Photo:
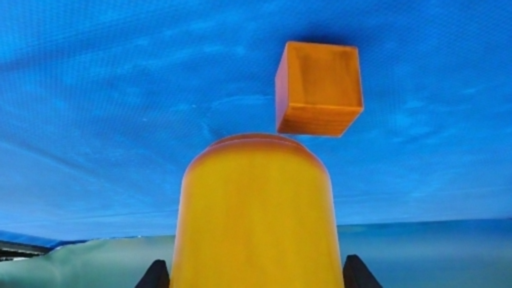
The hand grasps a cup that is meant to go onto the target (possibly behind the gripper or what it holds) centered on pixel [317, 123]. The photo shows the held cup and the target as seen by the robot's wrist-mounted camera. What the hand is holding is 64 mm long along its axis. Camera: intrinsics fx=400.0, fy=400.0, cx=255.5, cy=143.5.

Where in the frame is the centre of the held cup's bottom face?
x=256, y=161
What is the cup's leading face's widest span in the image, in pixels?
110
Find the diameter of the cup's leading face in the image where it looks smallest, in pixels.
52
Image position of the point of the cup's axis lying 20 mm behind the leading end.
x=256, y=216
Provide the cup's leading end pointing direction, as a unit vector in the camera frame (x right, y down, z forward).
[0.00, -0.86, 0.51]
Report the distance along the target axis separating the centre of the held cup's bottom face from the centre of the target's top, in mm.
13.4
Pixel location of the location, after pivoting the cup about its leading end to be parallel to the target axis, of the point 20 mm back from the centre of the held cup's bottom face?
x=256, y=218
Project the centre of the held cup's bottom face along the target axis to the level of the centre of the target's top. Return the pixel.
x=256, y=125
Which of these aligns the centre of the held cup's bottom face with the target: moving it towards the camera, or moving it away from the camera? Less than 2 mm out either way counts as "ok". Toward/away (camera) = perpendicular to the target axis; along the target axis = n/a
ok
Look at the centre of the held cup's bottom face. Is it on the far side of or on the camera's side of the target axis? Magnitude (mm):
0.9 mm to the far side
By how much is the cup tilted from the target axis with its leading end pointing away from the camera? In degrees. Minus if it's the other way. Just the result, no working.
9
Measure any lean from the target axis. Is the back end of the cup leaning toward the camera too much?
Yes
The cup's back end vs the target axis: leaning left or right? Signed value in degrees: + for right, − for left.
1
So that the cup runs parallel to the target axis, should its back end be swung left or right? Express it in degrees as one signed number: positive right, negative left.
-1
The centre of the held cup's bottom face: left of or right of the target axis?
Left
